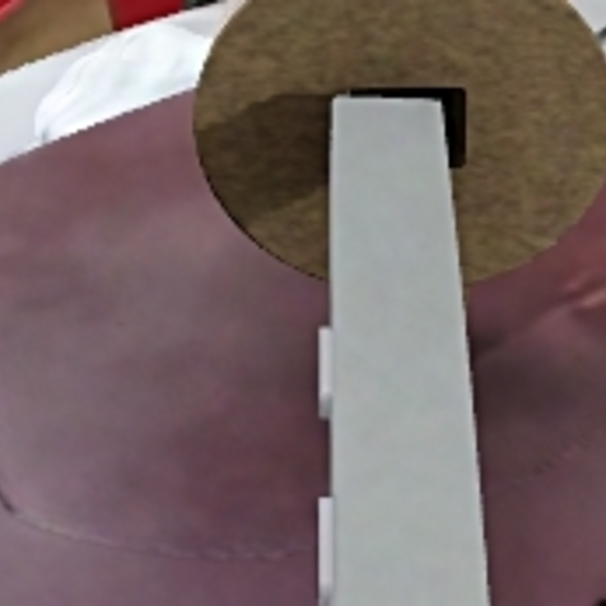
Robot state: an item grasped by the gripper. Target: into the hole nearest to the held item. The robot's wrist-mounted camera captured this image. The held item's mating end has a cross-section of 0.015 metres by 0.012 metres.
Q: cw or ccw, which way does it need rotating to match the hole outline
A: ccw

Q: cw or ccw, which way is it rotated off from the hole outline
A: cw

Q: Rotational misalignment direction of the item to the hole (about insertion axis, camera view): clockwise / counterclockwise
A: clockwise

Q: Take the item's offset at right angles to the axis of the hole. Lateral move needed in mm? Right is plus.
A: 3 mm

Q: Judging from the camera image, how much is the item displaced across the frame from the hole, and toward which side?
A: 3 mm toward the left

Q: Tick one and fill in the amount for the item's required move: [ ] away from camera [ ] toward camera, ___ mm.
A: Away from camera, 4 mm

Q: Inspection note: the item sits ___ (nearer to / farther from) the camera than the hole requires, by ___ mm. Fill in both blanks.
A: Nearer to, 4 mm

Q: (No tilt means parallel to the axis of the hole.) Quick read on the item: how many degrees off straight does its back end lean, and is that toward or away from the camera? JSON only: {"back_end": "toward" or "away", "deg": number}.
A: {"back_end": "away", "deg": 13}
